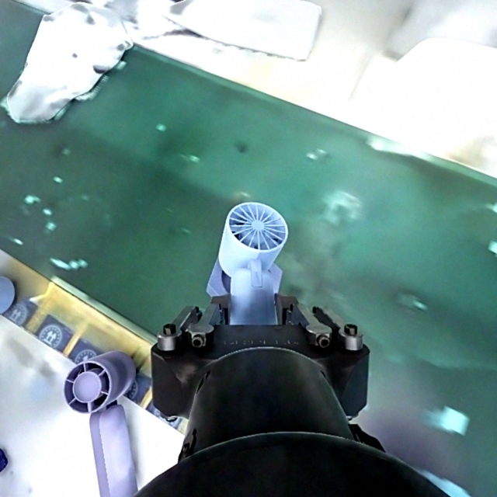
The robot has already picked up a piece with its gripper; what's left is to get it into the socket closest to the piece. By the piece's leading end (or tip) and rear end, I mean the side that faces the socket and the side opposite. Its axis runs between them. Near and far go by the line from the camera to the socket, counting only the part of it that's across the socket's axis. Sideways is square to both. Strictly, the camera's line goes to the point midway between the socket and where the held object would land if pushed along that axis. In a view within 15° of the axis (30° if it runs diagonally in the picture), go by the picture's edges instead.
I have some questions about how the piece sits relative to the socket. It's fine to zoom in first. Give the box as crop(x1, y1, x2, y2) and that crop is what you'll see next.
crop(170, 200, 310, 340)
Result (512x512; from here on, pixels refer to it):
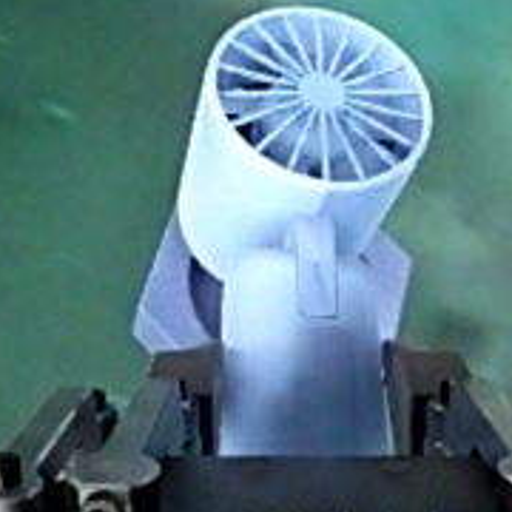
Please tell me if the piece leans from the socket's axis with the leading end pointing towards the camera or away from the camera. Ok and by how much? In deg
towards, 8°
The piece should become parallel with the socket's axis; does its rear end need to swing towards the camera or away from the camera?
towards
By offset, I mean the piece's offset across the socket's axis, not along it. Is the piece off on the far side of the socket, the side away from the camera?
Yes
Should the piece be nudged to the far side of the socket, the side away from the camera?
No
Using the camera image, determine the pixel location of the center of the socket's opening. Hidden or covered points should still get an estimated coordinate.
(282, 281)
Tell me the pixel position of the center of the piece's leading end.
(271, 217)
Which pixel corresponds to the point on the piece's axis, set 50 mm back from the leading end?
(317, 105)
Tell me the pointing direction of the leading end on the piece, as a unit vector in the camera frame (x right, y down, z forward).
[-0.23, 0.56, 0.80]
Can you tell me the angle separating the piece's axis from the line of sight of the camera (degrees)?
35°
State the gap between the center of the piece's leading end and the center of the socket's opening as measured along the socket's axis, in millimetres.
32 mm
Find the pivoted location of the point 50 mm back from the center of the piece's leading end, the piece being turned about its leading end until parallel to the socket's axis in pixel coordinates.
(312, 130)
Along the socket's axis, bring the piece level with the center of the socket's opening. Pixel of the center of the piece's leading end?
(251, 259)
